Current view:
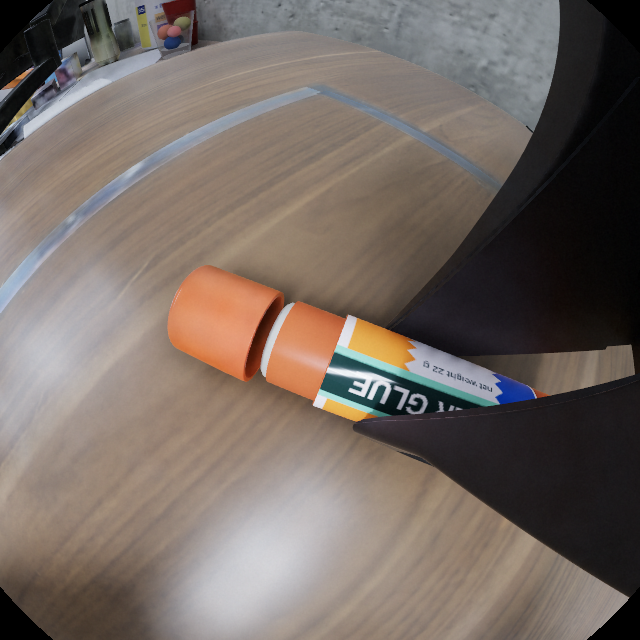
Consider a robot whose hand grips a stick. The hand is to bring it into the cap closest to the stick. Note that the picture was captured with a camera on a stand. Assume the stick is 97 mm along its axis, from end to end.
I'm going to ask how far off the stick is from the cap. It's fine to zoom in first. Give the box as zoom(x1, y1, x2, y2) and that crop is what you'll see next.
zoom(160, 150, 550, 540)
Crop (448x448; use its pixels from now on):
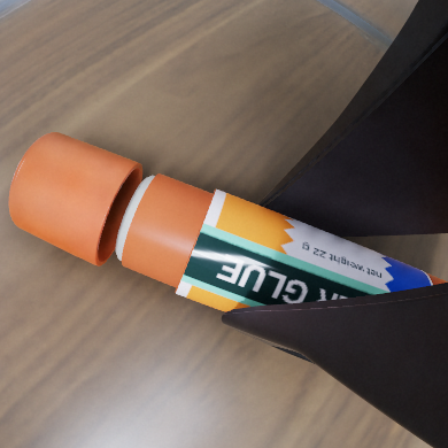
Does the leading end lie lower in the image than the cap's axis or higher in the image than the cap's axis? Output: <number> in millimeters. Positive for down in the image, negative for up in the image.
-1.0
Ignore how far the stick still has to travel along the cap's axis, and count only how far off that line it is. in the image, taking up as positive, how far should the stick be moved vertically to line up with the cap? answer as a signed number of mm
-1.0 mm
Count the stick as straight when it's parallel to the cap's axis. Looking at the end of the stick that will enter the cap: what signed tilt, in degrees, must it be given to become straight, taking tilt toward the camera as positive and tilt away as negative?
1.9°
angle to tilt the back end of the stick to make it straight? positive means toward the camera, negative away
-1.9°
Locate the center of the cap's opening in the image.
[120, 215]
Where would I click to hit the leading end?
[133, 216]
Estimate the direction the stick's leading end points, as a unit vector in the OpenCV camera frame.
[-0.93, -0.36, 0.08]
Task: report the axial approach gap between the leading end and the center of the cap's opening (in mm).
2.7
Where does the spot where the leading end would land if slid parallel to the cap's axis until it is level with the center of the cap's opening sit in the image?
[123, 212]
